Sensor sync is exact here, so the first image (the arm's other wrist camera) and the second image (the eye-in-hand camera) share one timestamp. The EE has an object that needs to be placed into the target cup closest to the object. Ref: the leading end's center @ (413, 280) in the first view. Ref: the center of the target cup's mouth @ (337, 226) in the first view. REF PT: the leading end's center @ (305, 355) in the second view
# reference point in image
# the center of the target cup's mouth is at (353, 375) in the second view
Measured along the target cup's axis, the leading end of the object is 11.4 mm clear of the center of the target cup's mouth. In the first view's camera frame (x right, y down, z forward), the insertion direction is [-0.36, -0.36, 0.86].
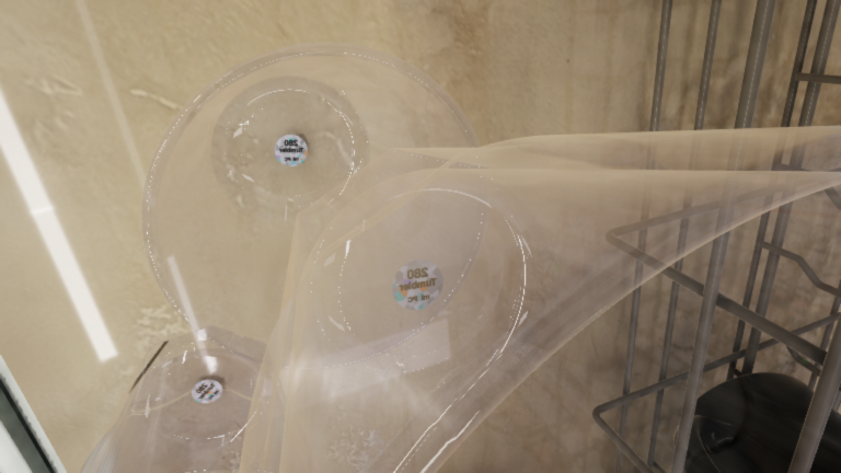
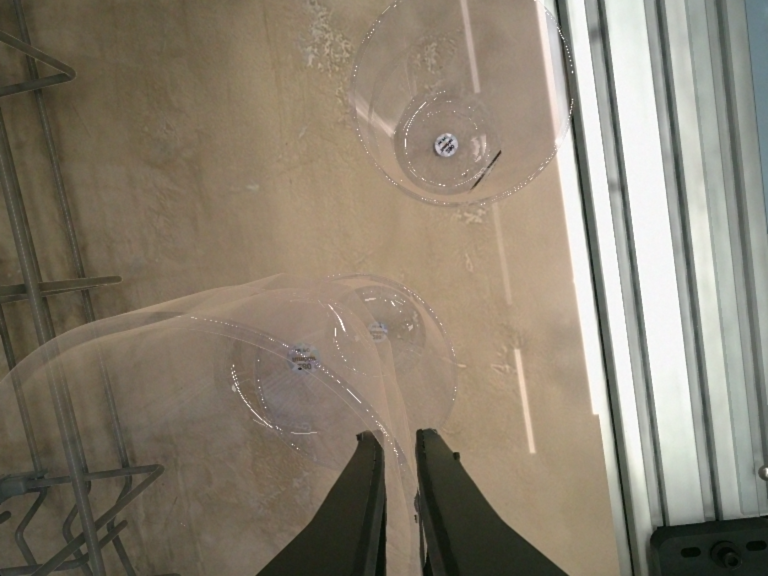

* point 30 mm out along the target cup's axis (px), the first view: (371, 282)
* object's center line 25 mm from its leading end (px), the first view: (453, 324)
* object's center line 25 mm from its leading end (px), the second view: (287, 384)
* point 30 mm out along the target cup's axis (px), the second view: (338, 403)
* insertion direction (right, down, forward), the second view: [0.09, -0.10, 0.99]
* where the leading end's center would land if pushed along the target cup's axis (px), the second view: (313, 348)
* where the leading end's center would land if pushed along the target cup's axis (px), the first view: (398, 261)
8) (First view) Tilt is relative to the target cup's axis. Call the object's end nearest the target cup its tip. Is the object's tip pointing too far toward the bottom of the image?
Yes
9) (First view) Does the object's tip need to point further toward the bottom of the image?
No
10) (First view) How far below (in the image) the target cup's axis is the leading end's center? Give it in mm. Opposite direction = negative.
12
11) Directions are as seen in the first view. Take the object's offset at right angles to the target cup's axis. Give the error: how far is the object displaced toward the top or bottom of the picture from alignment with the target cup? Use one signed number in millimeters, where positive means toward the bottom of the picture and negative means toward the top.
+12 mm
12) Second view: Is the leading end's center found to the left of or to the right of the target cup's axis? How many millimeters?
16 mm left
